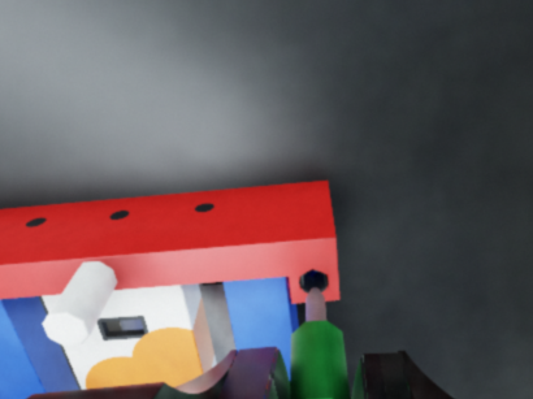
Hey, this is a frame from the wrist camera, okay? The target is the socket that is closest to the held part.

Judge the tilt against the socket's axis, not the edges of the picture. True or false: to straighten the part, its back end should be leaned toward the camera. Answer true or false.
false
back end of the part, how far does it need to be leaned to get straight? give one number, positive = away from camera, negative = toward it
+3°
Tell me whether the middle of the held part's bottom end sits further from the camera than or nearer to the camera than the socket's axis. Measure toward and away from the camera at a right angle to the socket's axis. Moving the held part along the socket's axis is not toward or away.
further
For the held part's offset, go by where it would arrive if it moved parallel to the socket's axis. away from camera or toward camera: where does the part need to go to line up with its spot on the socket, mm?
toward camera, 1.7 mm
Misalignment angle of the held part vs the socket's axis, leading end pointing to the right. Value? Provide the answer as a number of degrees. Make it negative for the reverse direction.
0
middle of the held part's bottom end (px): (314,290)
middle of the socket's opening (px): (313,282)
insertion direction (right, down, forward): [0.00, -0.51, 0.86]
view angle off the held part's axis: 34 deg
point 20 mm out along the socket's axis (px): (316,323)
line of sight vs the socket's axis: 36 deg
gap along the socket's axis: 2.0 mm
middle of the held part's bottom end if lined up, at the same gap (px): (314,286)
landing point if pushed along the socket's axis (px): (314,287)
